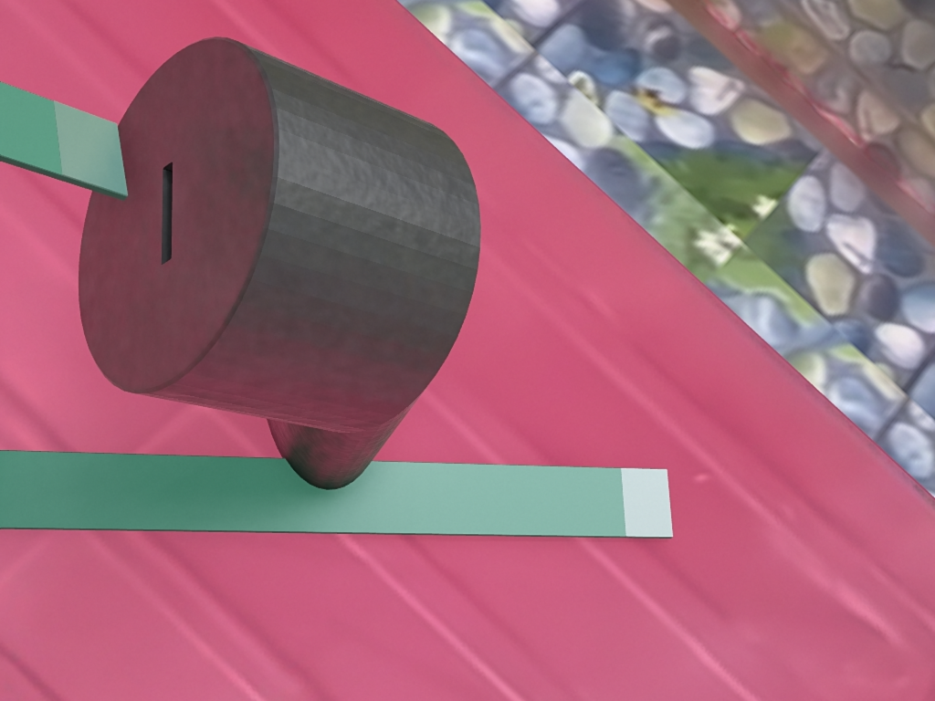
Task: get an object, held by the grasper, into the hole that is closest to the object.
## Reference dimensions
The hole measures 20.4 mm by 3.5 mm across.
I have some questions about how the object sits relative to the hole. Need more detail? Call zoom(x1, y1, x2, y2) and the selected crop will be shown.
zoom(0, 50, 260, 310)
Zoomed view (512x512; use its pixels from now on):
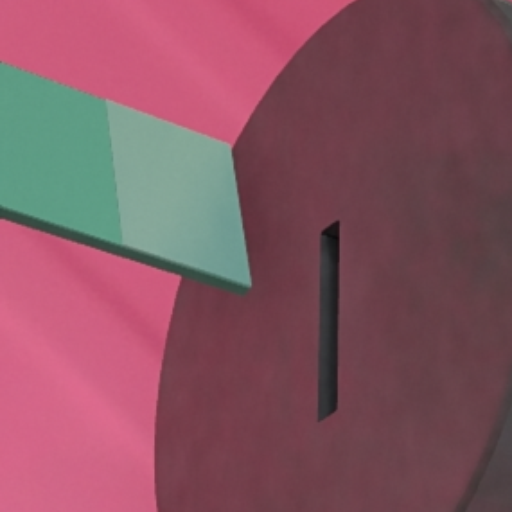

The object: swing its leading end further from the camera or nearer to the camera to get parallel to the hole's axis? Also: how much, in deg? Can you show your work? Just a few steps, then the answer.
Leading end at (236, 218)
10 mm back along its center line: (140, 185)
If it were straight, that would be at (139, 186)
The difference has a component of 0.4 px nearer to the camera
At about 4.49 px/mm, that's 0.4 / 4.49 = 0.1 mm
Its rear end leans asin(0.1 / 10) = 1° that way, so its leading end points further from the camera
=> nearer, 1°

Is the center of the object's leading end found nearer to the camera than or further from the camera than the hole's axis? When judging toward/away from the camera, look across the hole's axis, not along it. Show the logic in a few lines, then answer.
Leading end at (236, 218), hole at (328, 319)
Gap along the axis ≈ 8.4 mm
Pushed straight in, it lands at (314, 243)
Its miss has a component of 35.5 px further from the camera
Scale that way ≈ 4.92 px/mm
Offset = 35.5 / 4.92 = 7.2 mm
=> further

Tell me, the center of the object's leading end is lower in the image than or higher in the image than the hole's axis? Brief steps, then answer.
Leading end at (236, 218), hole at (328, 319)
Gap along the axis ≈ 8.4 mm
Pushed straight in, it lands at (314, 243)
Its miss has a component of 68.0 px toward the top of the picture
Scale that way ≈ 10.37 px/mm
Offset = 68.0 / 10.37 = 6.6 mm
=> higher

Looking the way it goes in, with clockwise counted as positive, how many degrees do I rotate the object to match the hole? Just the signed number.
+16

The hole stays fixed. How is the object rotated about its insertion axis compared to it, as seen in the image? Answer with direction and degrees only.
counterclockwise 16 degrees
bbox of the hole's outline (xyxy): [317, 218, 339, 423]
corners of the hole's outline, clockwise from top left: (320, 231), (339, 218), (337, 410), (317, 423)
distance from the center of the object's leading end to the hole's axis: 9.7 mm
